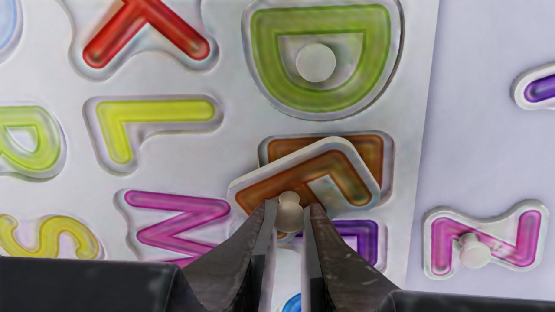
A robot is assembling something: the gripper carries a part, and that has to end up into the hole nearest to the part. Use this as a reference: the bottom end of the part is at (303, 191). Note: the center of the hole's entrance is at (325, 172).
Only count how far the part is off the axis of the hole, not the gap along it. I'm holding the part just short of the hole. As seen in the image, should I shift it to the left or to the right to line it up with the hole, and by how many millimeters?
To the right, 8 mm
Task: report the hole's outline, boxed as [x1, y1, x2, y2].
[256, 130, 395, 211]
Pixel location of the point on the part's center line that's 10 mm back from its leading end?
(302, 213)
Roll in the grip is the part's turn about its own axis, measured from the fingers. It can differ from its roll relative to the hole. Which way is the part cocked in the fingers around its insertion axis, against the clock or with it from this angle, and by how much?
Against the clock, 34°
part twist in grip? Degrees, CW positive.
-34°
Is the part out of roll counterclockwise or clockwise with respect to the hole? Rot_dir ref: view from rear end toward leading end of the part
counterclockwise
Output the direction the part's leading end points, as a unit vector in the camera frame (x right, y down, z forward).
[0.05, -0.62, 0.79]
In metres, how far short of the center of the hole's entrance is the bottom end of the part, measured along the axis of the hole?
0.011 m
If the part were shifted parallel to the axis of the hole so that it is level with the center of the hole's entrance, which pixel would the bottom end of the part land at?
(303, 172)
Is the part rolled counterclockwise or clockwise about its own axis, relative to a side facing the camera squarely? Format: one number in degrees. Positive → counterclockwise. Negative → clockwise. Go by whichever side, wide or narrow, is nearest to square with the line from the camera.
31
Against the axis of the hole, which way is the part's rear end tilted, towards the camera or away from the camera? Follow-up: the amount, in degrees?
away, 6°
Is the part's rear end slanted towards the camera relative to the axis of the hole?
no
